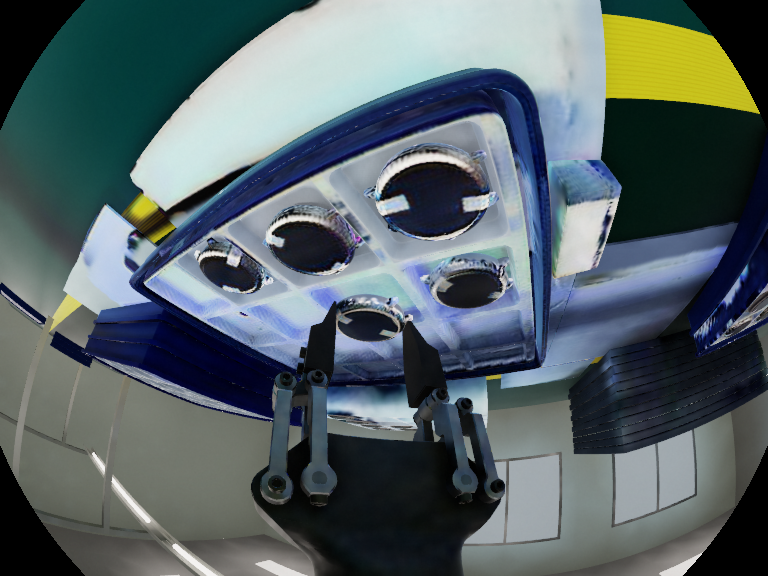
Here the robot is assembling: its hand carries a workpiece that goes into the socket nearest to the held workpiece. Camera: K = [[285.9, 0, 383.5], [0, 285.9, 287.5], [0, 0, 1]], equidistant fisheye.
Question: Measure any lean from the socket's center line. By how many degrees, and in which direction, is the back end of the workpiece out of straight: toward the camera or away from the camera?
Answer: 5°, toward the camera
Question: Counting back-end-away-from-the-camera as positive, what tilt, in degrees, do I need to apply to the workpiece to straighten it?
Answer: 5 degrees
